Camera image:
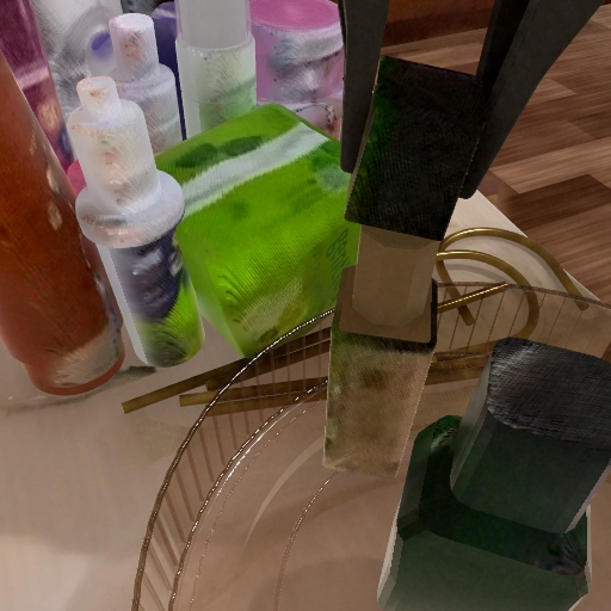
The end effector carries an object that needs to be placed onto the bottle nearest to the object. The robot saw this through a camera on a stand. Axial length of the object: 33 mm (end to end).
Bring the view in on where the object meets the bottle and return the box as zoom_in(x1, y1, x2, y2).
zoom_in(310, 40, 550, 280)
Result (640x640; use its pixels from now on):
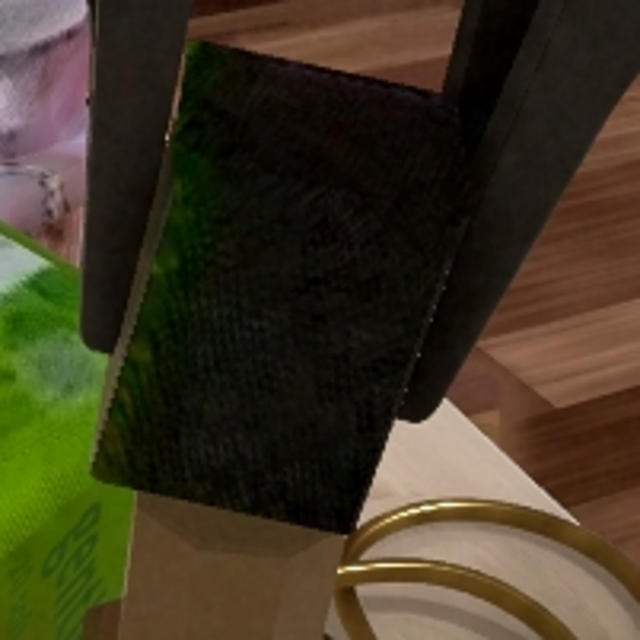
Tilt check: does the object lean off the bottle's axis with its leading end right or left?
Left
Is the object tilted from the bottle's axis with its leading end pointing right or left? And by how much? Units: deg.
7 degrees left
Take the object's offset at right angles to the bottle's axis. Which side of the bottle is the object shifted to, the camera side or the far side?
The far side, 6.7 mm.
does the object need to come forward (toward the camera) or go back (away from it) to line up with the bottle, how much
forward, 6.7 mm
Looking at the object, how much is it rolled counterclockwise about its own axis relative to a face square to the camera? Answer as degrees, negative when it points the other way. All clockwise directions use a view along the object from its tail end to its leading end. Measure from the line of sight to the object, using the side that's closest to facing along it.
8
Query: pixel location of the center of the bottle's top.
(241, 489)
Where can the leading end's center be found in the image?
(228, 421)
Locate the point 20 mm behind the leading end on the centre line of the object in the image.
(281, 253)
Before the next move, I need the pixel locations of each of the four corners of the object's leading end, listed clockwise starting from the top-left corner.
(115, 318), (352, 370), (357, 538), (86, 479)
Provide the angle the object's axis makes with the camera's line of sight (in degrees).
57
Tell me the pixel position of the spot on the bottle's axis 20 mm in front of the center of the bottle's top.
(270, 321)
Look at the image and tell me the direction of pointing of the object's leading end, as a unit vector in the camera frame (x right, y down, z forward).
[-0.15, 0.69, 0.70]
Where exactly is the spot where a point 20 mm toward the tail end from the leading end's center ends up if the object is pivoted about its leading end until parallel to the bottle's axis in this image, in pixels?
(255, 249)
